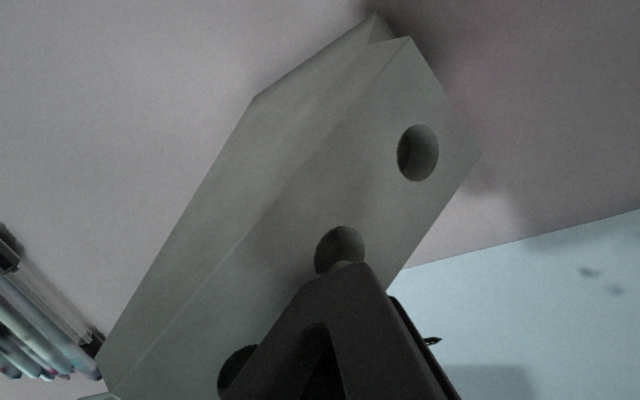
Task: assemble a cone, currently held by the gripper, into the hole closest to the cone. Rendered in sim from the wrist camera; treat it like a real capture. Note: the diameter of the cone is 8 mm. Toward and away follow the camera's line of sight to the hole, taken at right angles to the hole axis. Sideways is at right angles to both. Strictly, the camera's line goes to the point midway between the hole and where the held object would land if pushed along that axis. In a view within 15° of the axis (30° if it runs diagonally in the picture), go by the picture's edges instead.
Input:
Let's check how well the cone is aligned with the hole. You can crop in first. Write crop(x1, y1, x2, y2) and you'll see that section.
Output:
crop(250, 190, 410, 350)
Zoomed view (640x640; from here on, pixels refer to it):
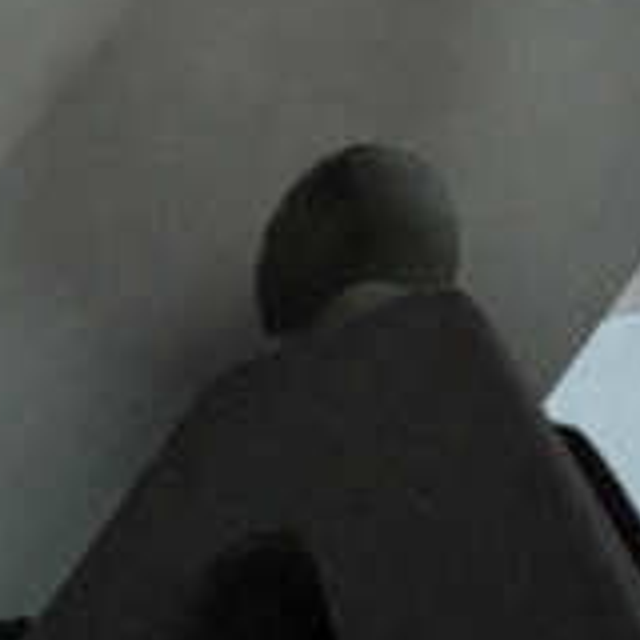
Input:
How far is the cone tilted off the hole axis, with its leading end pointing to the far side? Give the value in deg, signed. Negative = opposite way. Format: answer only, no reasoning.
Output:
4
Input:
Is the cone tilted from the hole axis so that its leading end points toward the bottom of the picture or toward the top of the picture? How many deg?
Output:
Up, 10°
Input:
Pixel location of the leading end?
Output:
[363, 352]
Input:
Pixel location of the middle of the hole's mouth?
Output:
[361, 265]
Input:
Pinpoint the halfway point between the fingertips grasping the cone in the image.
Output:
[403, 407]
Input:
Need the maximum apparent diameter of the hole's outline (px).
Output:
252 px
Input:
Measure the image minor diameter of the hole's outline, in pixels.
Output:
195 px
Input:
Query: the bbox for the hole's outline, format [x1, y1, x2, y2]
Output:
[256, 142, 460, 388]
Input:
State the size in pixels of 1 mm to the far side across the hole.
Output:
15.3
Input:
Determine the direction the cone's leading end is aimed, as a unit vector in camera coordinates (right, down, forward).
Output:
[-0.42, -0.26, 0.87]
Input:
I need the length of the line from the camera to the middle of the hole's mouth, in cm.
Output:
10.5 cm
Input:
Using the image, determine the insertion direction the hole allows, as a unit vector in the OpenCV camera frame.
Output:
[-0.54, -0.13, 0.83]
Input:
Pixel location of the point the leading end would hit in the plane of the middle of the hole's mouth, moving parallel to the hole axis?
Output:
[334, 340]
